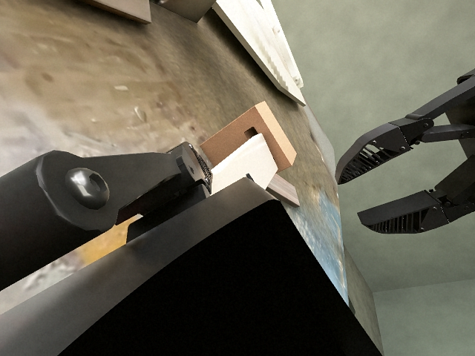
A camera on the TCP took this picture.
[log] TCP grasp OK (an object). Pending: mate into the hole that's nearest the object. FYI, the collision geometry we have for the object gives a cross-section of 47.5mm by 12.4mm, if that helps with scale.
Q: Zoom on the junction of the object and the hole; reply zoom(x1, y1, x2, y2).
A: zoom(210, 110, 310, 210)
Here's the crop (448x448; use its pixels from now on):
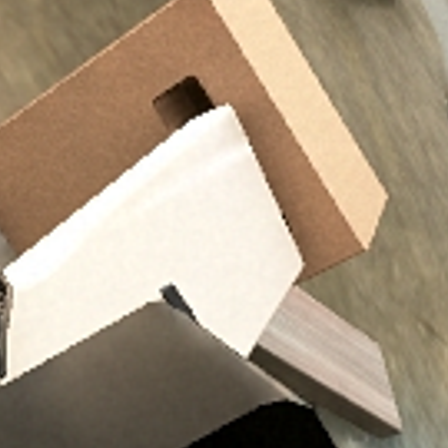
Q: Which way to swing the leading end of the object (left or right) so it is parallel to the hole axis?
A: Left
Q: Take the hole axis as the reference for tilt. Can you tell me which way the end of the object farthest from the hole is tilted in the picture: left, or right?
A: Left
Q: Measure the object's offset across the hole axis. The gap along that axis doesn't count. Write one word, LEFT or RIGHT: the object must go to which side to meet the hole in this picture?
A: LEFT
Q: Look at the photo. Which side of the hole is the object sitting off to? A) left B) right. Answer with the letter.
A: B
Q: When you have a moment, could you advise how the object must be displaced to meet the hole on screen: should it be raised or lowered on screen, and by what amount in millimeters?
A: Raised, 5.7 mm
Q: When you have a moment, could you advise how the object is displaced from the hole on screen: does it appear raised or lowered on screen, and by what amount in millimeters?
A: Lowered, 5.7 mm
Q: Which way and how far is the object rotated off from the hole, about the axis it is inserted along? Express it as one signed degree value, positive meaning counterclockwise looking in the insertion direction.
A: -7.9°
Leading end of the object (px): [248, 195]
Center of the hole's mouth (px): [222, 167]
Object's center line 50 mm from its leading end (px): [181, 271]
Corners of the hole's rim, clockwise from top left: [149, 101], [193, 72], [295, 233], [249, 257]
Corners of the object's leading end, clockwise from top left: [189, 120], [230, 102], [306, 268], [264, 281]
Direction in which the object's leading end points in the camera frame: [0.40, -0.43, 0.81]
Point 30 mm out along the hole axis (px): [189, 203]
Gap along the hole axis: 3.0 mm
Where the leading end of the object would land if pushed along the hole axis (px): [251, 191]
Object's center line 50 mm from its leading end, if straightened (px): [193, 266]
